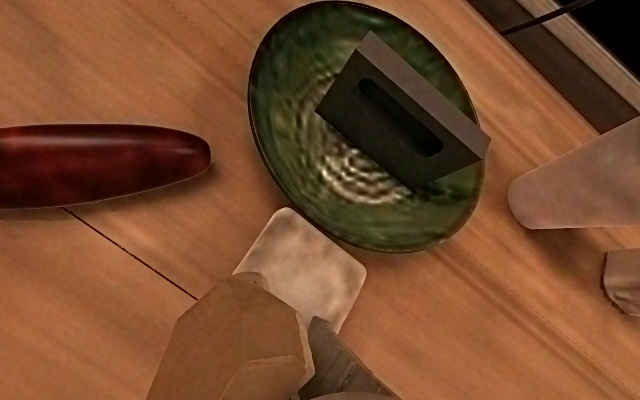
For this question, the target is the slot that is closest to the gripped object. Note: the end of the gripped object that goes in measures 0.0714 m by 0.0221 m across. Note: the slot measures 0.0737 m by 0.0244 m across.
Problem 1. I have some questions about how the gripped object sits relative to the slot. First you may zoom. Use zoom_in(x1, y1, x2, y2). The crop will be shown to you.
zoom_in(170, 0, 530, 360)
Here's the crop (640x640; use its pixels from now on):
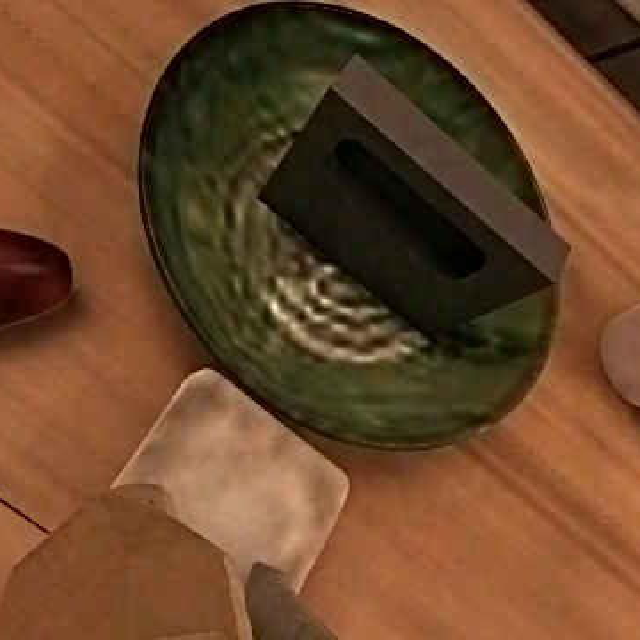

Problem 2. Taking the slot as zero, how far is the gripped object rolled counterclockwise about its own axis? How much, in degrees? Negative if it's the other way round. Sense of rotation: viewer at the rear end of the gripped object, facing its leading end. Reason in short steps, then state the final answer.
Across its leading end, its midline runs from (203, 367) to (342, 476)
Matched to the slot, that would run from (201, 369) to (346, 476)
So it's rolled about 5° clockwise
Answer: -5

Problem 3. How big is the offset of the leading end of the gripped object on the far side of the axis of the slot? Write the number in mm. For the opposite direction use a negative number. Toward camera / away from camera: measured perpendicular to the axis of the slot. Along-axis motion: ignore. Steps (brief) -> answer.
Leading end at (275, 424), slot at (403, 214)
Gap along the axis ≈ 91.2 mm
Pushed straight in, it lands at (379, 253)
Its miss has a component of 45.9 px away from the camera
Scale that way ≈ 1.71 px/mm
Offset = 45.9 / 1.71 = 26.8 mm
Answer: 26.8

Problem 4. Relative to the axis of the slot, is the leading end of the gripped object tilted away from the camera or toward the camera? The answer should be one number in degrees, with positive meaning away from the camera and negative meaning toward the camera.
-1

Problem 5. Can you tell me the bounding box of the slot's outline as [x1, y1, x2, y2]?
[324, 138, 485, 279]

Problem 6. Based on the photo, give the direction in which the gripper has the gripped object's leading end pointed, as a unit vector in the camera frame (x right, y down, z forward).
[0.50, -0.76, 0.40]

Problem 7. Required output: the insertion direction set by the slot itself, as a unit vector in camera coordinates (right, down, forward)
[0.50, -0.76, 0.41]

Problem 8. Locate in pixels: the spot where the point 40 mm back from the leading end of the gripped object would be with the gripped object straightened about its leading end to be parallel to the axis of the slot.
(216, 523)

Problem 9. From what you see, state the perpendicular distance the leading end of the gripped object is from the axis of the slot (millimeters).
26.9 mm
